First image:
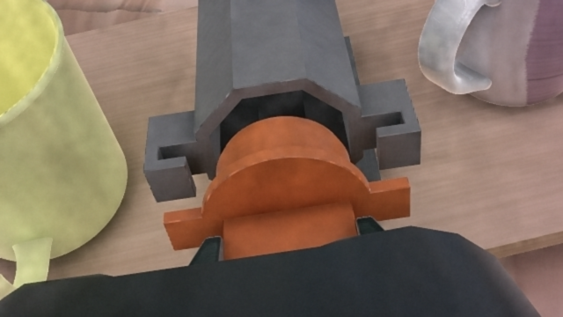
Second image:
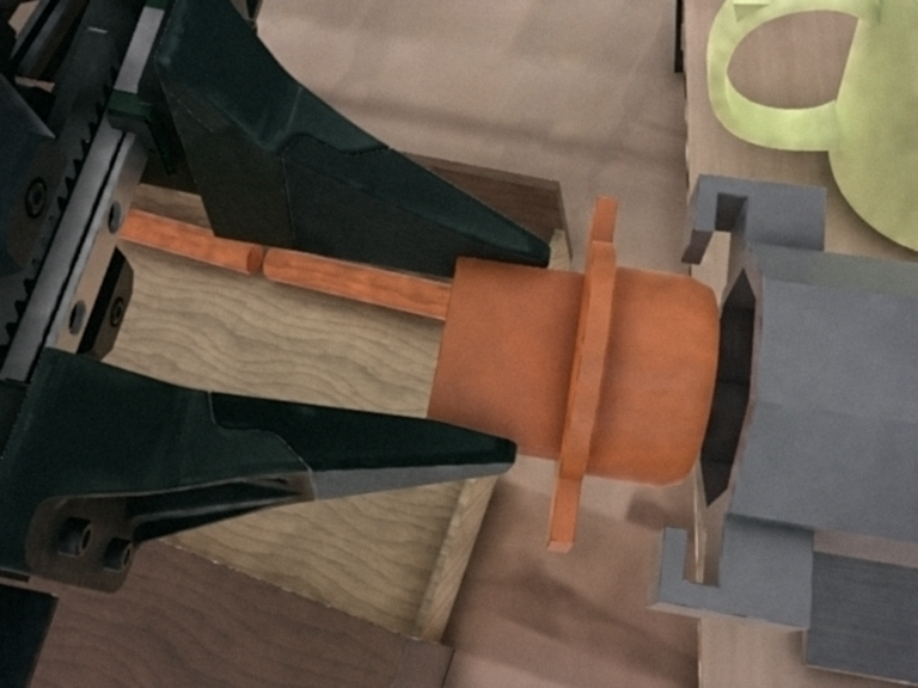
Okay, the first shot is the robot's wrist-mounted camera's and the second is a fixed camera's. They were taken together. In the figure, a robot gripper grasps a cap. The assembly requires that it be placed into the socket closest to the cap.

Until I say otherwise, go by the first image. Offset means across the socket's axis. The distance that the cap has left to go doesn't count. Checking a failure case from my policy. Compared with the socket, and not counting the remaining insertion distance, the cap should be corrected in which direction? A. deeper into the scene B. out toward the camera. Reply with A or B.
B

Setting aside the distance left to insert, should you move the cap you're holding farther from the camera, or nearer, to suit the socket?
Nearer

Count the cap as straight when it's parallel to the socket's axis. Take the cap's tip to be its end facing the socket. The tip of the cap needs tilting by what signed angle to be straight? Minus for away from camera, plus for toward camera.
+2°
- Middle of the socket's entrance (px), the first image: (281, 146)
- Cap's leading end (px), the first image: (282, 163)
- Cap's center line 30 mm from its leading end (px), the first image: (291, 243)
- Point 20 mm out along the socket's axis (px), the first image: (287, 197)
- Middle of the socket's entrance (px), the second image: (725, 388)
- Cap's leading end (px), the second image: (693, 385)
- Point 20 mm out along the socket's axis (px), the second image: (611, 371)
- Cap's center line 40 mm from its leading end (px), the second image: (474, 350)
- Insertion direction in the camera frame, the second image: [0.98, 0.14, -0.13]
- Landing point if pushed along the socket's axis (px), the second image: (723, 389)
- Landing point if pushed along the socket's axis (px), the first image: (281, 150)

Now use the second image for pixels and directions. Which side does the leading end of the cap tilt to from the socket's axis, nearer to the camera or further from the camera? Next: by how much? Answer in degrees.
Further, 2°
